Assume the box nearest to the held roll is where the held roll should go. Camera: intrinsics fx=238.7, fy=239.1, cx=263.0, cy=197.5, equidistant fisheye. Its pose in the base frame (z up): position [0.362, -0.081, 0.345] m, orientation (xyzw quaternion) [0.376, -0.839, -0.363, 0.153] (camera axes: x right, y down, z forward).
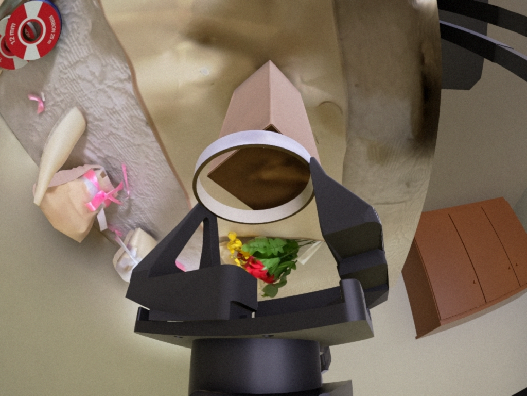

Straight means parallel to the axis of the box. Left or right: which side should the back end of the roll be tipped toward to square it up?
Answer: Left

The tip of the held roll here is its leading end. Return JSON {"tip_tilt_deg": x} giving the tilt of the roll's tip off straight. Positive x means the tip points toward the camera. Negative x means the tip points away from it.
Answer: {"tip_tilt_deg": 6}

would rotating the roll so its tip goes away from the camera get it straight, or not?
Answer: yes

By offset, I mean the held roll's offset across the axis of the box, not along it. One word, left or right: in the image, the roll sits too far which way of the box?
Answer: left

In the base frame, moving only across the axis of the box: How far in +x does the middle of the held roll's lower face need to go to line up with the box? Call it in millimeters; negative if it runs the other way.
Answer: -10.9

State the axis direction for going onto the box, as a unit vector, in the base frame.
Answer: [0.00, 0.00, -1.00]

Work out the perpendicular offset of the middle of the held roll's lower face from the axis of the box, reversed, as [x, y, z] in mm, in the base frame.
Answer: [-10.9, -0.6, 0.0]

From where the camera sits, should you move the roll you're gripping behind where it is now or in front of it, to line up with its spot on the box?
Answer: Behind

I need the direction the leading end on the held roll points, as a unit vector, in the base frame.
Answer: [0.12, -0.03, -0.99]

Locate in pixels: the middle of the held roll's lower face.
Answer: (254, 178)

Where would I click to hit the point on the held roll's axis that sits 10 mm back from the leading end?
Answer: (255, 190)

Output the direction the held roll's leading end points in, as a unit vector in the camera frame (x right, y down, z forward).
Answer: [-0.04, -0.80, 0.60]

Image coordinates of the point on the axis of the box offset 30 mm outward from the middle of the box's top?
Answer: (266, 210)

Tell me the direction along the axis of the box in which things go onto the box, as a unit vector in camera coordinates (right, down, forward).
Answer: [0.02, -0.72, 0.69]

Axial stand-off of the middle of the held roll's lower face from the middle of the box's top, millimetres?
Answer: 9.1 mm

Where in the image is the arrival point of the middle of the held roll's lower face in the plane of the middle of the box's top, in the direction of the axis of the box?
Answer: (255, 170)
